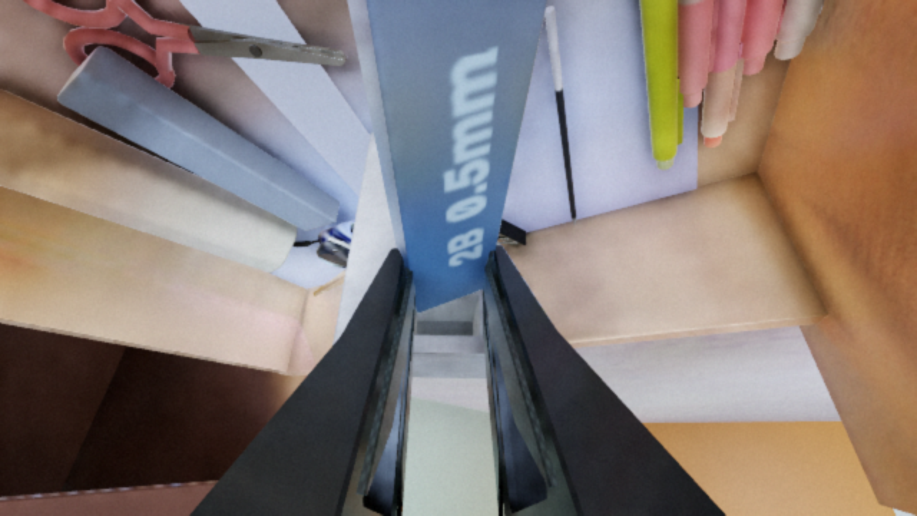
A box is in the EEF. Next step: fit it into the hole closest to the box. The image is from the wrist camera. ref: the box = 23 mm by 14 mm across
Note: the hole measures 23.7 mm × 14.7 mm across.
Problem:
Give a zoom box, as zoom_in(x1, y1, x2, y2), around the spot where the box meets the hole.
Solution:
zoom_in(100, 0, 600, 500)
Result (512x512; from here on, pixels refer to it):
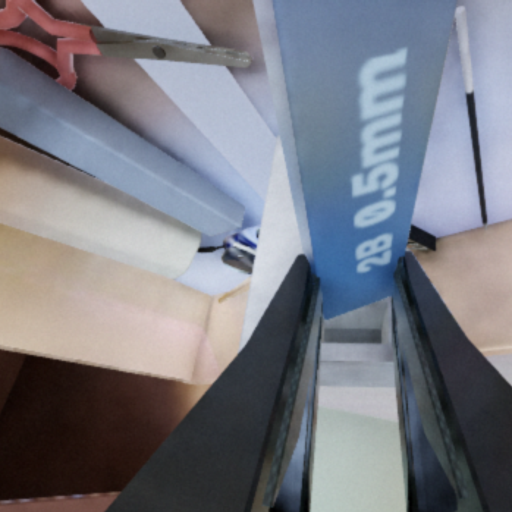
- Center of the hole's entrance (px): (352, 321)
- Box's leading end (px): (352, 288)
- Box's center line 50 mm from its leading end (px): (352, 152)
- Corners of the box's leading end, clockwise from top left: (308, 282), (378, 258), (397, 294), (324, 322)
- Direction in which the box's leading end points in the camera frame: [-0.03, 0.55, 0.83]
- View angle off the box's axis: 30°
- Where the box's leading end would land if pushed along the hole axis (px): (352, 306)
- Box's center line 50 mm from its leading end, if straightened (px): (351, 173)
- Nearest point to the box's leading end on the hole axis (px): (351, 305)
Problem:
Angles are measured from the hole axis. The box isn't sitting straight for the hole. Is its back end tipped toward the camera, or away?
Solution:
Away
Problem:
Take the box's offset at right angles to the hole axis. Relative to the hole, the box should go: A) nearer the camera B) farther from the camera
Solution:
A
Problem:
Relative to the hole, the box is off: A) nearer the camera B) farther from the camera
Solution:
B
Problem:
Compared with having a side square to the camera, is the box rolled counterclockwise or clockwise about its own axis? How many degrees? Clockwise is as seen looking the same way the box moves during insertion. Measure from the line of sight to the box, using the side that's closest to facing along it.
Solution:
Counterclockwise, 22°
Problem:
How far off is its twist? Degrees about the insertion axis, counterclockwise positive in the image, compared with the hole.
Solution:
+24
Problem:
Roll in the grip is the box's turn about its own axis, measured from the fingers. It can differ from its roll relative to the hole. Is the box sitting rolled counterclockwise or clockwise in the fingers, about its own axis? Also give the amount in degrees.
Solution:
Counterclockwise, 22°
